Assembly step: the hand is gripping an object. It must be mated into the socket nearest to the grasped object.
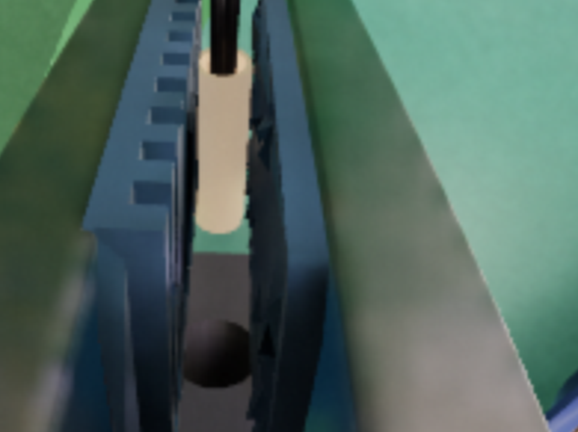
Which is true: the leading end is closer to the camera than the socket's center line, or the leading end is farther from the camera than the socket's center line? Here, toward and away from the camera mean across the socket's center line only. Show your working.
Leading end at (218, 222), socket at (215, 352)
Gap along the axis ≈ 20.1 mm
Pushed straight in, it lands at (216, 327)
Its miss has a component of 25.2 px farther from the camera
Scale that way ≈ 5.74 px/mm
Offset = 25.2 / 5.74 = 4.4 mm
Answer: Farther
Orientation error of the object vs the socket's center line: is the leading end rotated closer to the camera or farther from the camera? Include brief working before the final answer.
If it were straight, the object would be seen about 47° from end-on
It's seen about 42° from end-on
Its rear end leans 47 - 42 = 5° closer to the camera, so its leading end points farther from the camera
Answer: Farther
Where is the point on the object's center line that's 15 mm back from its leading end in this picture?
(221, 125)
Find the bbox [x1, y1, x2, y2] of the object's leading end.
[194, 205, 242, 240]
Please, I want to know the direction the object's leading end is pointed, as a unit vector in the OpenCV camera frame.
[-0.03, 0.84, 0.54]
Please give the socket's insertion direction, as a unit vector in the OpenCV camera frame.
[-0.03, 0.88, 0.48]
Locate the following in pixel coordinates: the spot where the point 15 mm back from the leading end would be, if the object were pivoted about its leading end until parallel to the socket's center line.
(220, 118)
